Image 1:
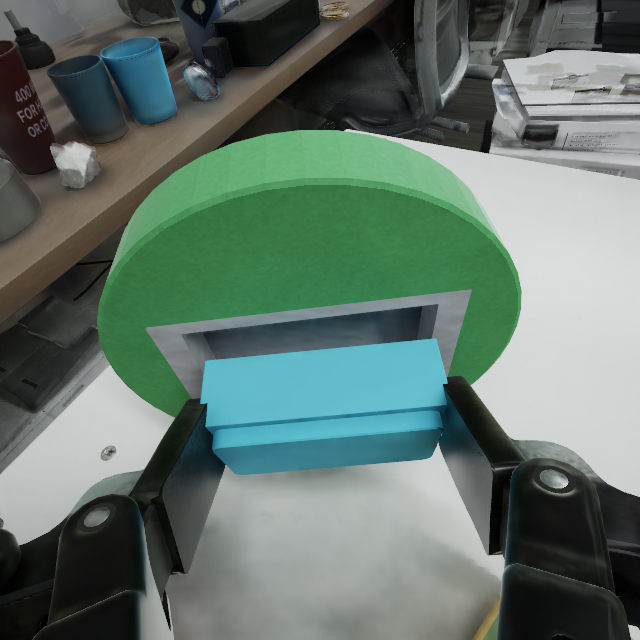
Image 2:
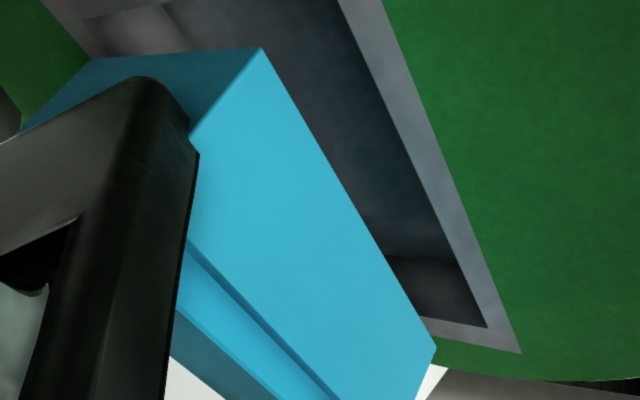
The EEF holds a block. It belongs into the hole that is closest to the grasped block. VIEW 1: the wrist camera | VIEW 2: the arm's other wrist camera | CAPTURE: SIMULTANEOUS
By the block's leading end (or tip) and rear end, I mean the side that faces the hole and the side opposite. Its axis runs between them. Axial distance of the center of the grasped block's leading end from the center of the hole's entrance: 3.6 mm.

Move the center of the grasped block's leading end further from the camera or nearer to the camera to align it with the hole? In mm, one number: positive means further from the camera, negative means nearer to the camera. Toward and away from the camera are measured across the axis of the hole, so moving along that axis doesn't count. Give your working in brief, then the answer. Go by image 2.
Image 2: leading end at (286, 221), hole at (315, 197)
Image 1: leading end at (323, 375), hole at (315, 358)
Let g be the gap along the axis, d the offset away from image 2's camera, and s the offset to the right in image 2
s ≈ -2.2 mm
In image 2 it looks 5.2 mm out along the axis: 0.88 g + 0.48 d + 0.01 s = 5.2
In image 1 it looks 2.0 mm across the axis (right is positive): 0.77 d + 0.63 s = 2.0
Solving: g = 3.5 mm, d = 4.4 mm
So: -4.4
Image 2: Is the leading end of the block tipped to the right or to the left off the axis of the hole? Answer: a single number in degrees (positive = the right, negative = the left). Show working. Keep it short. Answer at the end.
Leading end at (286, 221)
20 mm back along its center line: (214, 335)
If it were straight, that would be at (225, 339)
The difference has a component of 11.6 px to the left
At about 7.34 px/mm, that's 11.6 / 7.34 = 1.6 mm
Its rear end leans asin(1.6 / 20) = 5° that way, so its leading end points to the right
So: 5
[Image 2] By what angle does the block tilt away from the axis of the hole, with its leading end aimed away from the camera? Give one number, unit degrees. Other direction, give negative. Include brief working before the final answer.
If it were straight, the block would be seen about 65° from end-on
It's seen about 67° from end-on
Its rear end leans 67 - 65 = 2° further from the camera, so its leading end points nearer to the camera
So: -2
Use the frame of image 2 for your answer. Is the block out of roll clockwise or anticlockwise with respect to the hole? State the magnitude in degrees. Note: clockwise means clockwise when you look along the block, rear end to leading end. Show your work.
Across its leading end, its midline runs from (163, 53) to (361, 324)
Matched to the hole, that would run from (164, 52) to (360, 324)
So it's rolled about 0°
So: 0°
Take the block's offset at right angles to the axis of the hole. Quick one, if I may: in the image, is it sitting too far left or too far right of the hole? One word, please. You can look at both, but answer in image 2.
left
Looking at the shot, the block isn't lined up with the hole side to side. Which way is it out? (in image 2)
Left
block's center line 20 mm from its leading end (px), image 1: (328, 440)
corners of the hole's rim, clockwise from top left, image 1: (180, 334), (438, 303), (423, 377), (219, 401)
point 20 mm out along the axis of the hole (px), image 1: (321, 419)
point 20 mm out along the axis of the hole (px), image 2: (255, 316)
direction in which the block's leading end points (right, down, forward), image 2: [0.47, -0.76, 0.45]
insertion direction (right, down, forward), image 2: [0.39, -0.78, 0.48]
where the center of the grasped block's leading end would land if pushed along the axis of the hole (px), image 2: (296, 203)
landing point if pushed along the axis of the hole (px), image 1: (322, 366)
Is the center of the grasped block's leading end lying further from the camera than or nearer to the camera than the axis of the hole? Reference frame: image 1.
further
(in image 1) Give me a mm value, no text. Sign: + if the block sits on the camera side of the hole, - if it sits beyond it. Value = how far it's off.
-4.5
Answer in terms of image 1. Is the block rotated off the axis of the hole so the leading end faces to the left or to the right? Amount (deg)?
right, 1°
